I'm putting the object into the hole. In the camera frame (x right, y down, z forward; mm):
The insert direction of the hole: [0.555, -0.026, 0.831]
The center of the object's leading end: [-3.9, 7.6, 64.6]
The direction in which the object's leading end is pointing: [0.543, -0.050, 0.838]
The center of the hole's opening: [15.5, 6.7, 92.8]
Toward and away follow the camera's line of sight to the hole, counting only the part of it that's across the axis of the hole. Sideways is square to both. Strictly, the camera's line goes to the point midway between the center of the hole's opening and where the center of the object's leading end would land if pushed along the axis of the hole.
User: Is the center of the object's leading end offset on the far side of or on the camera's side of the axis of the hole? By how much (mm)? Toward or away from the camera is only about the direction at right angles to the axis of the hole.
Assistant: 0.4 mm to the far side
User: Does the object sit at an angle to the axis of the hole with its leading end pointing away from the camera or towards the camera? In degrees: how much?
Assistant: 0 degrees
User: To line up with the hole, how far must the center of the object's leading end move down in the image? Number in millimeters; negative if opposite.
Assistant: 0.1
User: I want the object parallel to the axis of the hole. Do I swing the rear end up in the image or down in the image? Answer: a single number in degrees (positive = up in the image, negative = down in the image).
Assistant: 2
